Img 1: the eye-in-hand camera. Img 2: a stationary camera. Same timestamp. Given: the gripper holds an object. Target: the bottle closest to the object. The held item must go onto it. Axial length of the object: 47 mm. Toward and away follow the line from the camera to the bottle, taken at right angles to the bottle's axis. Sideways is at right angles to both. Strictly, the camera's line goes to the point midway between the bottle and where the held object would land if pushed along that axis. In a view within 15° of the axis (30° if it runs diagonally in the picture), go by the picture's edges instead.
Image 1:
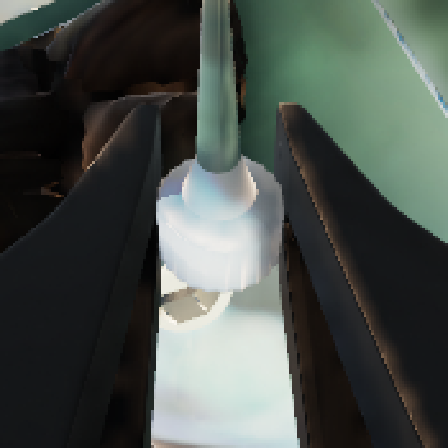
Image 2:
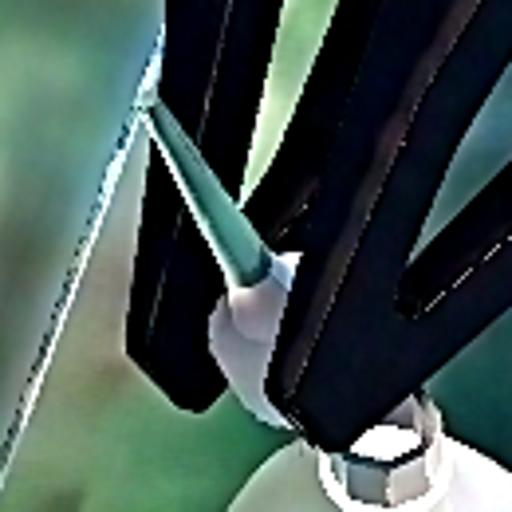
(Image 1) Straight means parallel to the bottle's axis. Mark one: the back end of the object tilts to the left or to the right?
right

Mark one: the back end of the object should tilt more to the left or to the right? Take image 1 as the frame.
left

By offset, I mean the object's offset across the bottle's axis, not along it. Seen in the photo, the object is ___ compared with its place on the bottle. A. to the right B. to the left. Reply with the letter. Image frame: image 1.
A

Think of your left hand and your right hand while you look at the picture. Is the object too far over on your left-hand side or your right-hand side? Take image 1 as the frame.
It's too far over on the right-hand side.
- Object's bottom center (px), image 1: (220, 243)
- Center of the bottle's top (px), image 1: (166, 264)
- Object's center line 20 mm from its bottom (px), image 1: (217, 147)
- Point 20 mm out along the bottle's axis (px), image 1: (116, 196)
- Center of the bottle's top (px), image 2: (382, 422)
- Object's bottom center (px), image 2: (310, 366)
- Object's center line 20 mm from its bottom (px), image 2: (244, 258)
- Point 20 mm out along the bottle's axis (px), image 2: (373, 313)
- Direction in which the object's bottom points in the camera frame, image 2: [0.34, 0.52, 0.78]
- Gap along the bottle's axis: 4.4 mm
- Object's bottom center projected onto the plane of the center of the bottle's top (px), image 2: (313, 389)
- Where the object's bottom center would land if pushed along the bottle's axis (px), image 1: (229, 256)

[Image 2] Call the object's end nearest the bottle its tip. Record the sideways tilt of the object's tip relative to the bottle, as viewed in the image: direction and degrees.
Right, 16°

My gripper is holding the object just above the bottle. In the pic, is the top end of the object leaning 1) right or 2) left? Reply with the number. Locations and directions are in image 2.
2

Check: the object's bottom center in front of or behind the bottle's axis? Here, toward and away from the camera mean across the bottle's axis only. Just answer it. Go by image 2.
Behind
